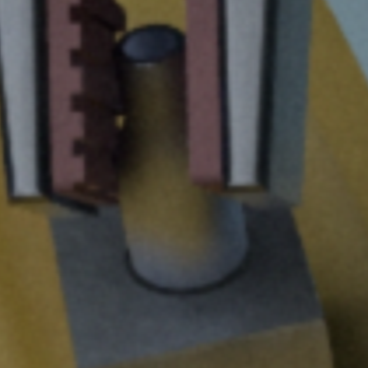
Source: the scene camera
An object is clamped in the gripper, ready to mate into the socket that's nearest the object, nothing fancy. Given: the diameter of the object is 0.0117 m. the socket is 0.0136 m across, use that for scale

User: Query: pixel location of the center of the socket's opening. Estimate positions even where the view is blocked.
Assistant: (191, 251)
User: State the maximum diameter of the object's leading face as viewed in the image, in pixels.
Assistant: 117
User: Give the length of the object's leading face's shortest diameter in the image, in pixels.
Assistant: 71
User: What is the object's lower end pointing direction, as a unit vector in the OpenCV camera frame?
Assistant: [0.11, 0.73, 0.68]
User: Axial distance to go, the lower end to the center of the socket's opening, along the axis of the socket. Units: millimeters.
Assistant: 1.1 mm
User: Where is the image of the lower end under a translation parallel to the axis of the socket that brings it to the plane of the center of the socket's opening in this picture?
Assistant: (191, 262)
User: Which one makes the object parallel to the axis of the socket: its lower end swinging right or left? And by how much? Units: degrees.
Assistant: 0°
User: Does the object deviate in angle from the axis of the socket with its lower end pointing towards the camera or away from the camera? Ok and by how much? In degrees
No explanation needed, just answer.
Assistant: 2° towards
